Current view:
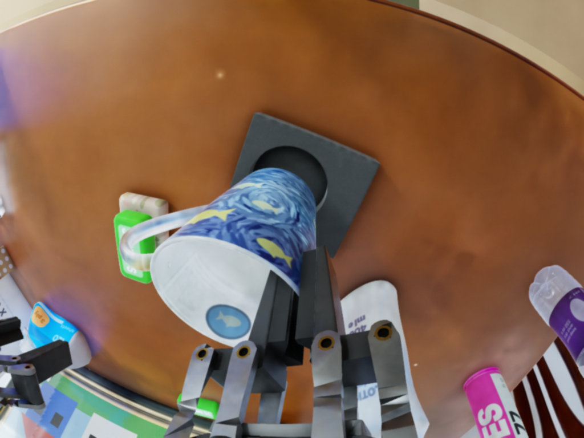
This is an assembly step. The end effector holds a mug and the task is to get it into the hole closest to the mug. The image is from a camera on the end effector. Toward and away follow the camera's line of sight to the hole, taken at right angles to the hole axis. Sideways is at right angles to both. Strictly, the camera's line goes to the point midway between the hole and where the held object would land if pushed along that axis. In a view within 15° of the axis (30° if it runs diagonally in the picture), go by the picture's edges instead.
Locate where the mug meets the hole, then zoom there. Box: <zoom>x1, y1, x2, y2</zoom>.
<zoom>130, 100, 400, 370</zoom>
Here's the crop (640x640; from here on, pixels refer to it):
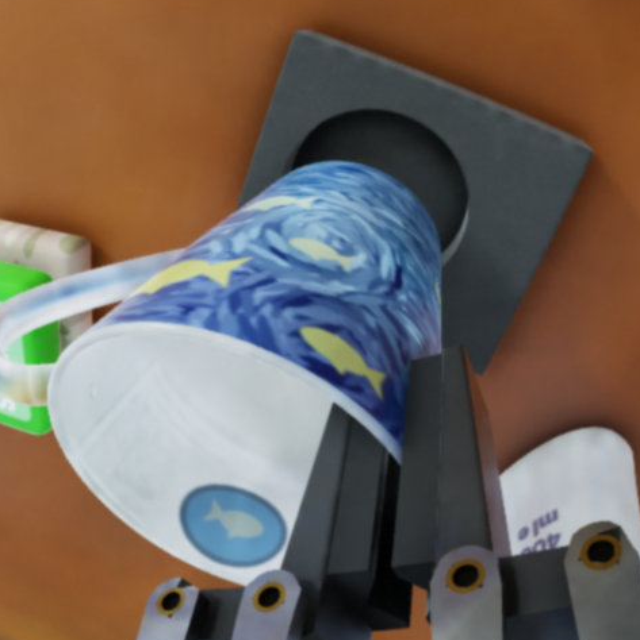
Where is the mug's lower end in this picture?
(349, 242)
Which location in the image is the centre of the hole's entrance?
(371, 204)
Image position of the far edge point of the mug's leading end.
(318, 304)
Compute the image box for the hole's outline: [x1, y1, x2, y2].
[279, 109, 468, 292]
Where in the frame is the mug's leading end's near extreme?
(385, 170)
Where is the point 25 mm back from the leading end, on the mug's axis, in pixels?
(328, 284)
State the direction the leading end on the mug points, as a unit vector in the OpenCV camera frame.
[0.23, -0.57, 0.79]
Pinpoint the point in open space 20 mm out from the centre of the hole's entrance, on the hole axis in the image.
(363, 220)
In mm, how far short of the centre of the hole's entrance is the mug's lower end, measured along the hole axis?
19 mm
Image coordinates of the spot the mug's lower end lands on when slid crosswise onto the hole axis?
(364, 219)
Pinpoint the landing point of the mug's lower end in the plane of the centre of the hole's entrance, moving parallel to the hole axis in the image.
(357, 226)
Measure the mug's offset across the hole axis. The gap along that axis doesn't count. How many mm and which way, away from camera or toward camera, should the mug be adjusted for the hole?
10 mm toward the camera.
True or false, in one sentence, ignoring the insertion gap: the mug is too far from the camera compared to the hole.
True, it is too far from the camera.
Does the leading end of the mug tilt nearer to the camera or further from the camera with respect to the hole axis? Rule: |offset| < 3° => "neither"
nearer
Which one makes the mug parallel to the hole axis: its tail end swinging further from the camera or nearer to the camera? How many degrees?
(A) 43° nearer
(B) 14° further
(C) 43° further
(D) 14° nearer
D
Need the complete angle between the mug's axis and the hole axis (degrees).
14°
